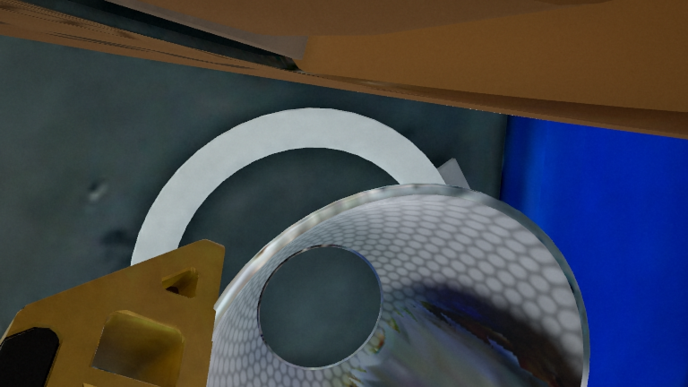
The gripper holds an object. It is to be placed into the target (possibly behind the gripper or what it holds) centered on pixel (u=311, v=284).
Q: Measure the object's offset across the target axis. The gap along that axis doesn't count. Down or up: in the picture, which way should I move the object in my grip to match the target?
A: down
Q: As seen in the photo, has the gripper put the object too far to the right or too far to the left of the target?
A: It has put it too far to the left.
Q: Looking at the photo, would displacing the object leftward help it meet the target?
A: No
